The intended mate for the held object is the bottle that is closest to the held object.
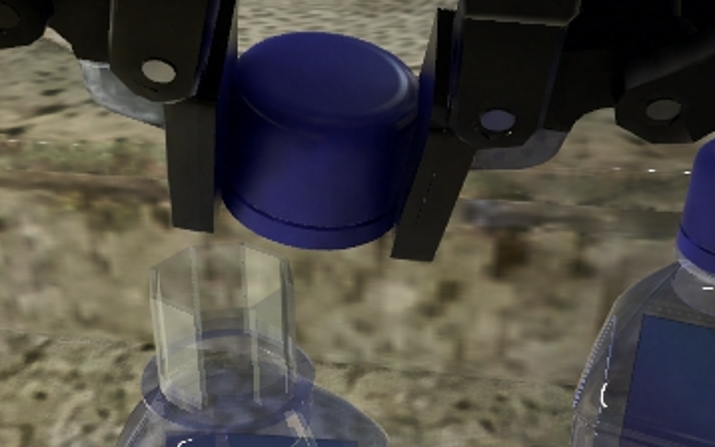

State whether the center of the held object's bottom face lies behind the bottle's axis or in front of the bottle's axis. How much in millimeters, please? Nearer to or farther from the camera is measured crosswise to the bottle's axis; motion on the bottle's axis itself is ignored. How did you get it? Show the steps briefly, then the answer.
Lower end at (311, 189), bottle at (220, 276)
Gap along the axis ≈ 13.7 mm
Pushed straight on, it lands at (312, 260)
Its miss has a component of 12.2 px away from the viewer
Scale that way ≈ 2.8 px/mm
Offset = 12.2 / 2.8 = 4.4 mm
Answer: 4.4 mm behind
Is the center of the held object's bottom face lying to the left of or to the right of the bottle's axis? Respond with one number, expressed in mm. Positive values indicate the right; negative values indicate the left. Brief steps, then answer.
Lower end at (311, 189), bottle at (220, 276)
Gap along the axis ≈ 13.7 mm
Pushed straight on, it lands at (312, 260)
Its miss has a component of 92.9 px to the right
Scale that way ≈ 5.72 px/mm
Offset = 92.9 / 5.72 = 16.2 mm
Answer: +16.2
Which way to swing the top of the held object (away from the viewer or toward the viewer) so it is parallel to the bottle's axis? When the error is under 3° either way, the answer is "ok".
away
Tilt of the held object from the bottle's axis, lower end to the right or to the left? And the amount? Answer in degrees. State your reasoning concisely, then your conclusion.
Lower end at (311, 189)
20 mm back along its center line: (327, 87)
If it were straight, that would be at (309, 74)
The difference has a component of 15.6 px to the right
At about 6.33 px/mm, that's 15.6 / 6.33 = 2.5 mm
Its top leans asin(2.5 / 20) = 7° that way, so its lower end points to the left
Answer: 7° left
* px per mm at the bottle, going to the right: 5.8
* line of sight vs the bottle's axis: 60°
